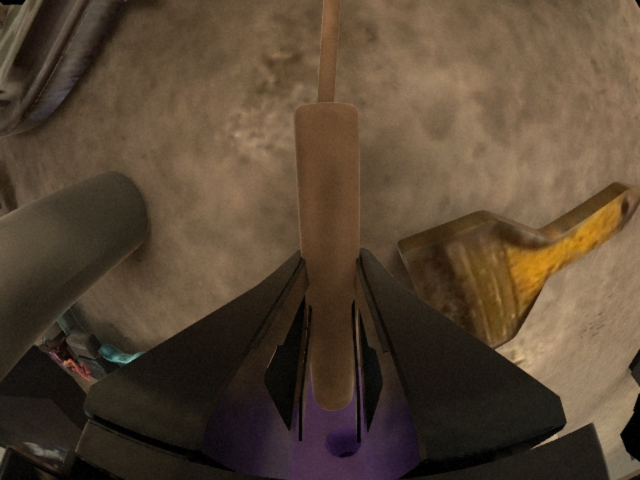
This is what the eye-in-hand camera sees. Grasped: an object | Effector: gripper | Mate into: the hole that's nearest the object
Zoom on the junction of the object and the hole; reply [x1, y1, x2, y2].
[200, 270, 410, 480]
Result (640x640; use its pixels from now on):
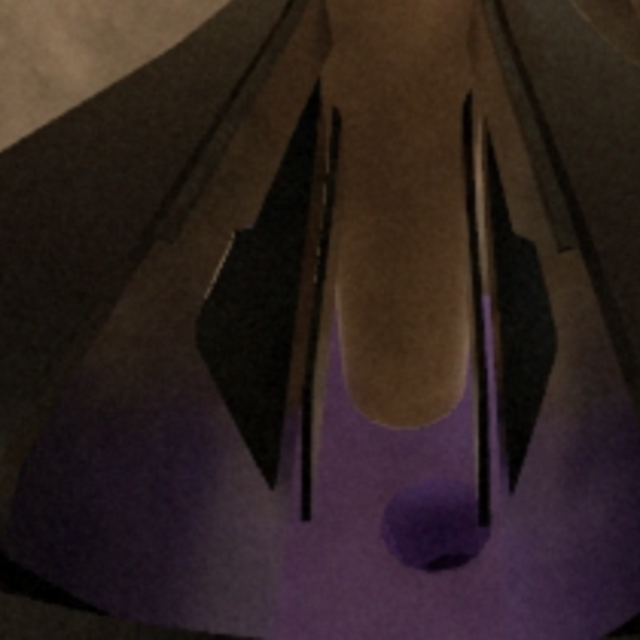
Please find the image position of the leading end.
[404, 389]
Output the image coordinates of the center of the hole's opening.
[436, 523]
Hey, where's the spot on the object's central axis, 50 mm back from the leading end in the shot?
[405, 147]
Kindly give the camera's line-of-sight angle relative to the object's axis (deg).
36°
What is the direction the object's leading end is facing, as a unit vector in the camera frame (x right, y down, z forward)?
[0.03, 0.93, 0.38]
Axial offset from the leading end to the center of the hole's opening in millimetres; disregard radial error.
31.1 mm
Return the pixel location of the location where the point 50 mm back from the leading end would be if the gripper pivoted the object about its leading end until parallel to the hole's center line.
[348, 162]
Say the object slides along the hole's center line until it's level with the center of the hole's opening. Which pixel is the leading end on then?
[427, 475]
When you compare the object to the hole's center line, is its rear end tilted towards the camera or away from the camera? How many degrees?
Away, 1°
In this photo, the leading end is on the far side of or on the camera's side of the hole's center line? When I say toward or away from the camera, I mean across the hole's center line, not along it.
Far side
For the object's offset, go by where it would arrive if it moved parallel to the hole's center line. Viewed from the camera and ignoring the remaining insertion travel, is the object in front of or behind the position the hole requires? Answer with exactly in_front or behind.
behind
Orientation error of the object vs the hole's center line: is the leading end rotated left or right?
Left
